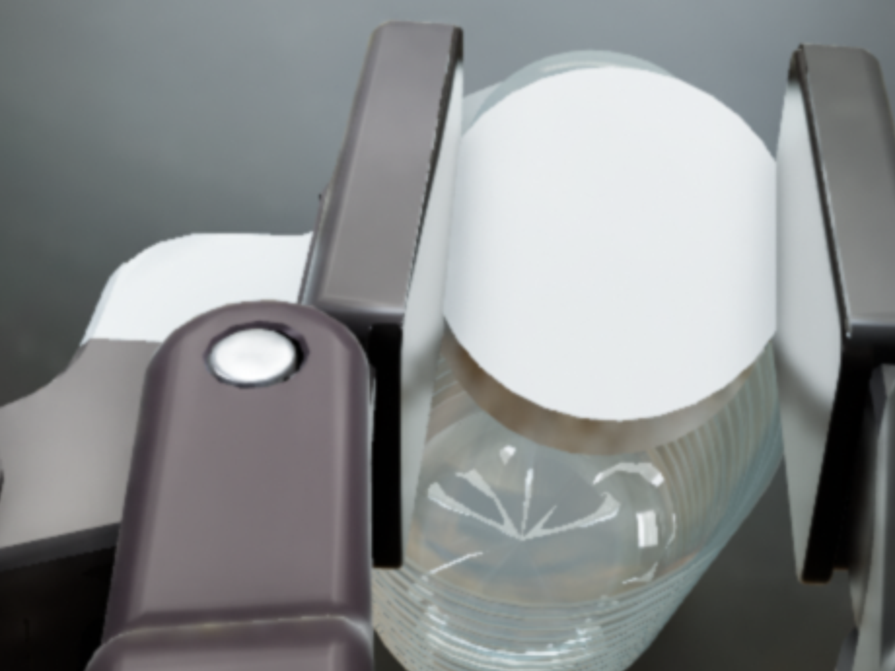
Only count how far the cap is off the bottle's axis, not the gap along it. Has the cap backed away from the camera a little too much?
No
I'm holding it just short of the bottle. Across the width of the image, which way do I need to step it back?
To the left.
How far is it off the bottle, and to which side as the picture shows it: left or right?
3 mm to the right
